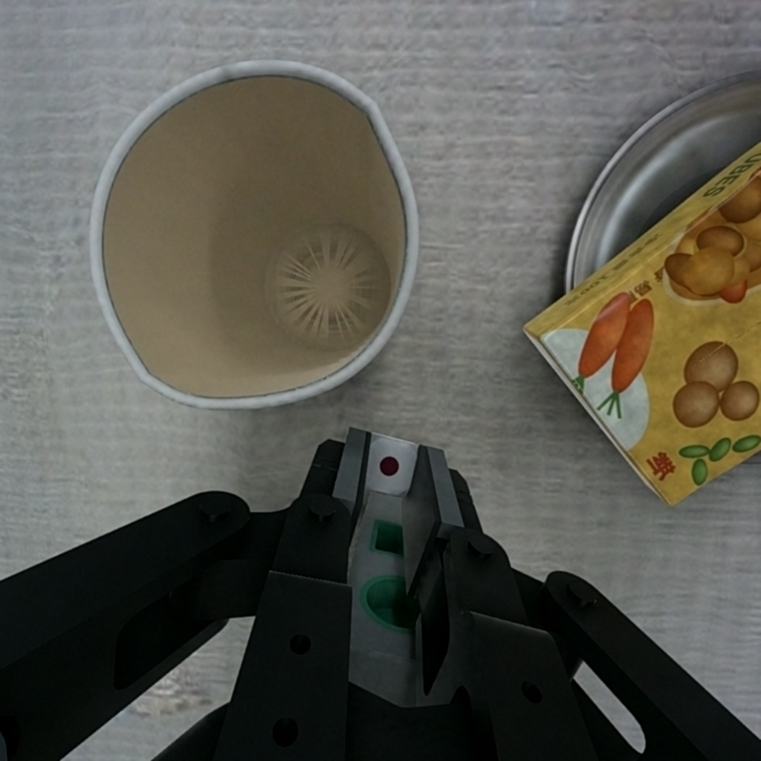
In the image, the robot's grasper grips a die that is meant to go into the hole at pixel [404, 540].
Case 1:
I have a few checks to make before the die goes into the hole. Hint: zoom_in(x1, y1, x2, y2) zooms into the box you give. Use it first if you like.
zoom_in(260, 440, 510, 690)
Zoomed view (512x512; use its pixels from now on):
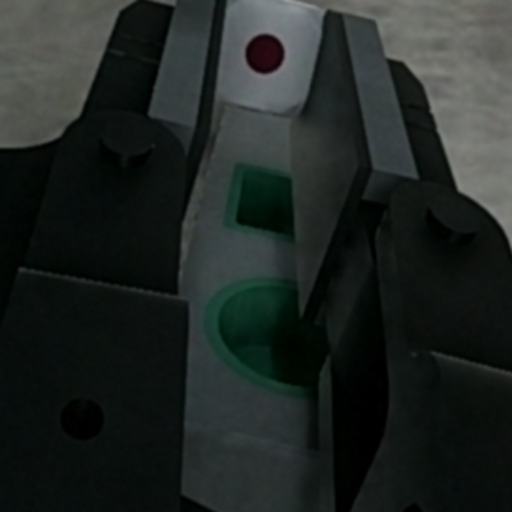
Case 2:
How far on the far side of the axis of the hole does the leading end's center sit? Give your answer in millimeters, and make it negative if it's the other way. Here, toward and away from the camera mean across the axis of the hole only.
-15.6
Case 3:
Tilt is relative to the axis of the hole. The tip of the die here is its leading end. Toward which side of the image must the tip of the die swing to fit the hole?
Right
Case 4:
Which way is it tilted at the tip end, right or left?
left
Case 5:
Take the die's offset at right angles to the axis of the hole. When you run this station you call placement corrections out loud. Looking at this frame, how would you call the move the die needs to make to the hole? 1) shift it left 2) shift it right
2
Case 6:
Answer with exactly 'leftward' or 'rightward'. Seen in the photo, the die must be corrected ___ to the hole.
rightward
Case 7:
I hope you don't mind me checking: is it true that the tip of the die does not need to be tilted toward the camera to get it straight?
Yes
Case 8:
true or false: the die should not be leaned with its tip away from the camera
false
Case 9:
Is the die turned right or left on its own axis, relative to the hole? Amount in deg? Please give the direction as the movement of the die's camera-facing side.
8.0° right
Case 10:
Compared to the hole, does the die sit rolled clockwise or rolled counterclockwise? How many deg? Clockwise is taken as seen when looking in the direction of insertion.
8.0° counterclockwise
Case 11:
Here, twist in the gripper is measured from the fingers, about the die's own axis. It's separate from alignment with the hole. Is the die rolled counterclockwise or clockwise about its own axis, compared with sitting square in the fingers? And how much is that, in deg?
1.2° counterclockwise
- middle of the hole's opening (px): [295, 205]
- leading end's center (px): [245, 99]
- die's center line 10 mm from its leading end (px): [261, 34]
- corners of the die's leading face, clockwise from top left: [192, 78], [287, 101], [305, 122], [196, 96]
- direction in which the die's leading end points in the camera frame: [-0.25, 0.96, -0.10]
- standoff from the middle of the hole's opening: 23.2 mm
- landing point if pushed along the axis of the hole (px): [218, 239]
